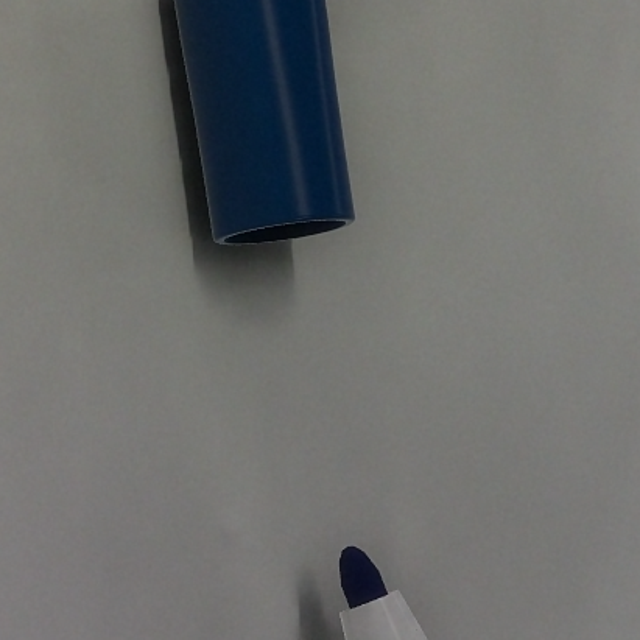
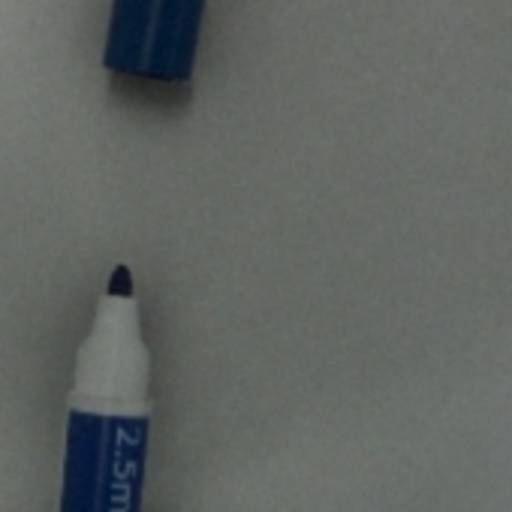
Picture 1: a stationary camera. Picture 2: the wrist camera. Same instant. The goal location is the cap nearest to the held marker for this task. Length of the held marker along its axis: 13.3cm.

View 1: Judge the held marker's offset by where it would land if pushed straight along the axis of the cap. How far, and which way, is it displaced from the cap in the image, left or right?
1.6 mm right

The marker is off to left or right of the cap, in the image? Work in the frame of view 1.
Right

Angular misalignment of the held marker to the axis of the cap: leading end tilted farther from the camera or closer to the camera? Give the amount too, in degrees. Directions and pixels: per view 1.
Farther, 7°

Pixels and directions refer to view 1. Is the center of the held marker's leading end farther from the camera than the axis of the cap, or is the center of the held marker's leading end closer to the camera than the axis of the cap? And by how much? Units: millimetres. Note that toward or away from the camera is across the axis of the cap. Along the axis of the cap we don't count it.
Farther, 0.9 mm

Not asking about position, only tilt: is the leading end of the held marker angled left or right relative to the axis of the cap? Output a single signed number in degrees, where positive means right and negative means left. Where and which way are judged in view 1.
-13
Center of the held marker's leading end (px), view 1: x=347, y=546
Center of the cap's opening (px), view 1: x=284, y=232
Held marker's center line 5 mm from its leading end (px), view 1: x=365, y=592
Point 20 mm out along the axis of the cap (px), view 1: x=311, y=411
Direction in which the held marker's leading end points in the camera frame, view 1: [-0.35, -0.88, 0.32]
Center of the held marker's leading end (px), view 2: x=122, y=264
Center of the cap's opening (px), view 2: x=145, y=75
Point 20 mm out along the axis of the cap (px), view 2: x=126, y=184
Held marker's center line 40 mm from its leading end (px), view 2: x=102, y=481
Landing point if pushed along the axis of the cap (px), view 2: x=156, y=77
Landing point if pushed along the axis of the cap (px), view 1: x=299, y=231

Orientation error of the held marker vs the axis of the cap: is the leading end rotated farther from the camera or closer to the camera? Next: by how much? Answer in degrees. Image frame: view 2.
Farther, 14°

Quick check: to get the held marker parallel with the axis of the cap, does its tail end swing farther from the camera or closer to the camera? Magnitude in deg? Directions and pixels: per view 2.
Farther, 14°
